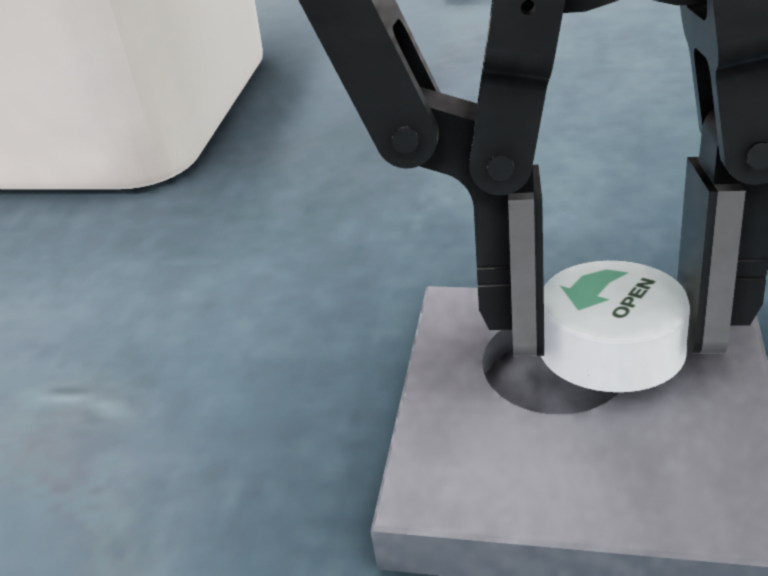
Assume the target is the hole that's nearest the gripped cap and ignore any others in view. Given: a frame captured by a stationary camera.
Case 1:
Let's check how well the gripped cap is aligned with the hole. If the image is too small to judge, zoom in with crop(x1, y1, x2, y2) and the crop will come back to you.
crop(368, 150, 768, 550)
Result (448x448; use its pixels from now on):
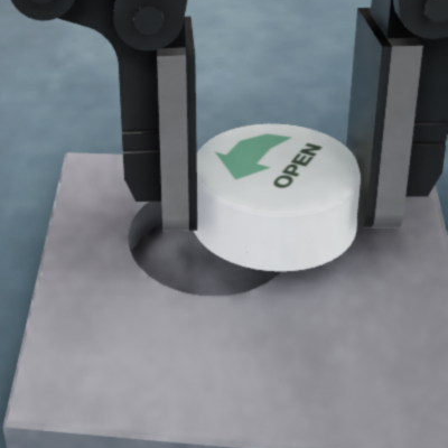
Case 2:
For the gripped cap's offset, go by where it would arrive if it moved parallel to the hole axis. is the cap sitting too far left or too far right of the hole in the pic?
too far right
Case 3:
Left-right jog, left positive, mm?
12.3 mm
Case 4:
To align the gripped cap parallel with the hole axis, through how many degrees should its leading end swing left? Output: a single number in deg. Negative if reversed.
0.9
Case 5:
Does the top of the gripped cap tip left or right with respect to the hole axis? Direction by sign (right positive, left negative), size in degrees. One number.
-0.9
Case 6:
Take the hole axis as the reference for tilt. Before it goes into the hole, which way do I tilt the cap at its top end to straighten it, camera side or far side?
Camera side
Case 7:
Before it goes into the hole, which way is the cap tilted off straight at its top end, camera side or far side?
Far side
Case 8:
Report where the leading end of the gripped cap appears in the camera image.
(272, 221)
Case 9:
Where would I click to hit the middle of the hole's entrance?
(209, 236)
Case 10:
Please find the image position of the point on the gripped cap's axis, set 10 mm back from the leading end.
(274, 179)
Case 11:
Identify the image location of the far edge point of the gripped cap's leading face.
(272, 176)
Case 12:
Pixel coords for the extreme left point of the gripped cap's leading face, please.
(191, 216)
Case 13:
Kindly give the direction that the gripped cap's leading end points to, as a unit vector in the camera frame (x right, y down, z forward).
[0.10, 0.84, 0.53]
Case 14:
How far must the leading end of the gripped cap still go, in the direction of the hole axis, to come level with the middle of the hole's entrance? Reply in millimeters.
3.7 mm
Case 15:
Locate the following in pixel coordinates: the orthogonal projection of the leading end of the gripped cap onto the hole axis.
(209, 223)
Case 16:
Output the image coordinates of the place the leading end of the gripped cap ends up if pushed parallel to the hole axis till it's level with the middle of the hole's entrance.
(271, 234)
